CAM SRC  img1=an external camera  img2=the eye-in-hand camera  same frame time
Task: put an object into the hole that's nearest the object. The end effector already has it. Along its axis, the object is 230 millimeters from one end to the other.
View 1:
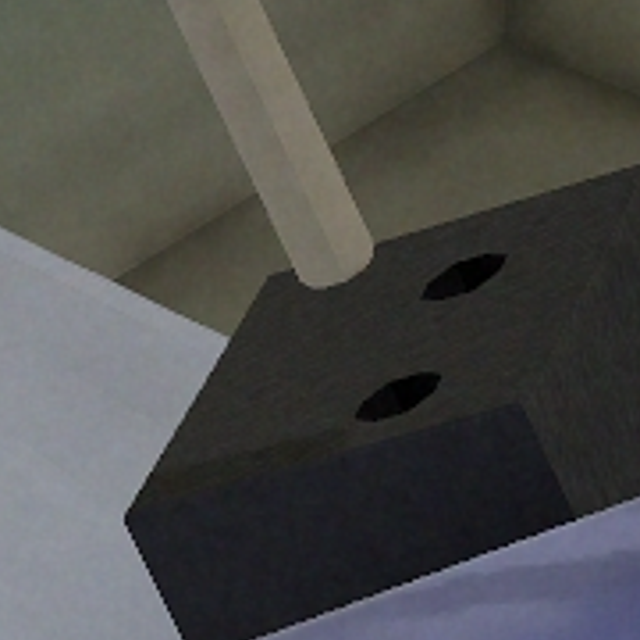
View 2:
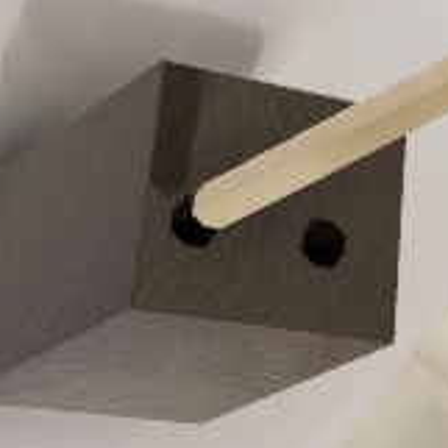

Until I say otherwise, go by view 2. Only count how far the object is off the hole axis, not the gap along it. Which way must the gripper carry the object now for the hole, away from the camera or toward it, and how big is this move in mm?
Away from the camera, 5.2 mm.
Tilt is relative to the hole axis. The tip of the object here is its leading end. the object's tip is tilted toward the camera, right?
yes
